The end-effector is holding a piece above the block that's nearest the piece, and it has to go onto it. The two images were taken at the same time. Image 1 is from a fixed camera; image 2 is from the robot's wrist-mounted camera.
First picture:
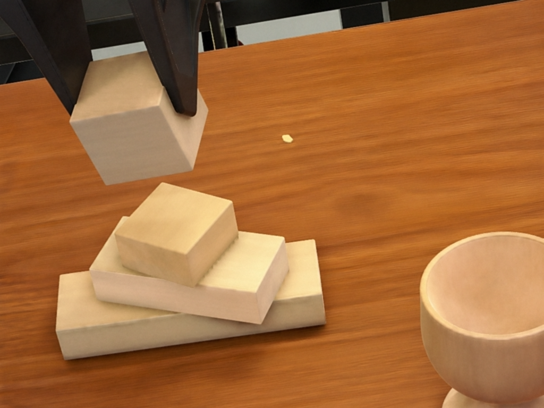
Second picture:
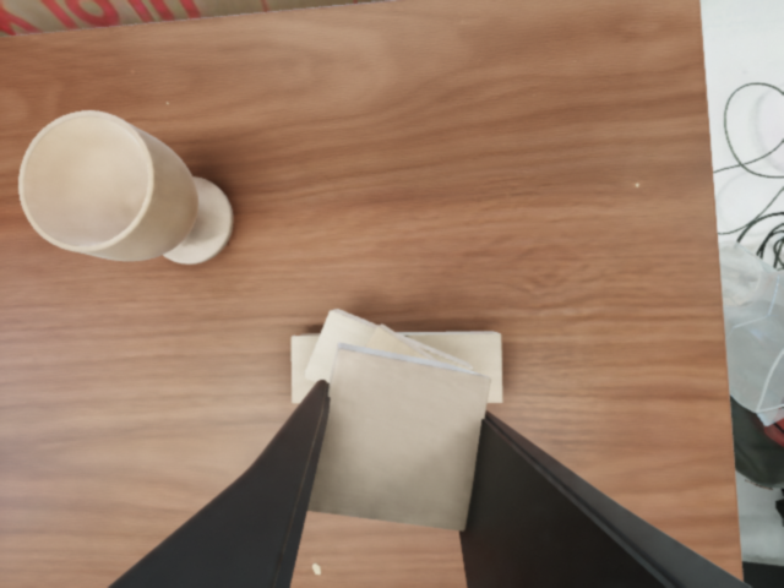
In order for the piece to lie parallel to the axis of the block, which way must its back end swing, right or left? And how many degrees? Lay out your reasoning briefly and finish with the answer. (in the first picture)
Leading end at (157, 148)
20 mm back along its center line: (133, 101)
If it were straight, that would be at (146, 96)
The difference has a component of 14.2 px left
At about 3.25 px/mm, that's 14.2 / 3.25 = 4.4 mm
Its back end leans asin(4.4 / 20) = 13° that way, so its leading end points right
So: Right, 13°

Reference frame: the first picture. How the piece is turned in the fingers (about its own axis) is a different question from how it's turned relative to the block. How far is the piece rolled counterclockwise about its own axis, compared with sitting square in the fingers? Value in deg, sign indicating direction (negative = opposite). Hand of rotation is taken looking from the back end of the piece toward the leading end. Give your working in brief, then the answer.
Across its leading end, its midline runs from (115, 155) to (201, 140)
Square in the fingers, that would run from (114, 156) to (201, 139)
So it's rolled about 2° clockwise
So: -2

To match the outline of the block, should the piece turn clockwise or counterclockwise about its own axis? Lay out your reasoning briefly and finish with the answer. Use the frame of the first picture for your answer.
Across its leading end, its midline runs from (115, 155) to (201, 140)
Matched to the block, that would run from (121, 143) to (195, 152)
So it's rolled about 21° counterclockwise
So: Clockwise

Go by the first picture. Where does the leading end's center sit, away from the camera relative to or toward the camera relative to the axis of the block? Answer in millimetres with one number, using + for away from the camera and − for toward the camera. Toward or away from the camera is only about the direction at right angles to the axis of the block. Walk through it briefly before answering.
The first picture: leading end at (157, 148), block at (173, 216)
The second picture: leading end at (382, 407), block at (389, 384)
Let g be the gap along the axis, d the offset away from the first picture's camera, and s the offset to the right in the first picture
s ≈ -0.1 mm
In the first picture it looks 22.1 mm out along the axis: 0.79 g + 0.61 d = 22.1
In the second picture it looks 6.0 mm out along the axis: 0.23 g + 0.89 d + 0.39 s = 6.0
Solving: g = 28.4 mm, d = -0.6 mm
So: -0.6
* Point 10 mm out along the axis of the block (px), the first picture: (168, 192)
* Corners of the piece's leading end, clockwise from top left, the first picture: (124, 125), (209, 110), (193, 172), (105, 186)
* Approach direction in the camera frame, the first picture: [0.13, 0.78, 0.62]
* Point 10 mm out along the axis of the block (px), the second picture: (387, 391)
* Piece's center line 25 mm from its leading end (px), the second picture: (399, 437)
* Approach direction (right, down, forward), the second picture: [0.06, 0.03, 1.00]
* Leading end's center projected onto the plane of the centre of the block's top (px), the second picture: (389, 382)
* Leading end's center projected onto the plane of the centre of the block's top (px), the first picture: (173, 217)
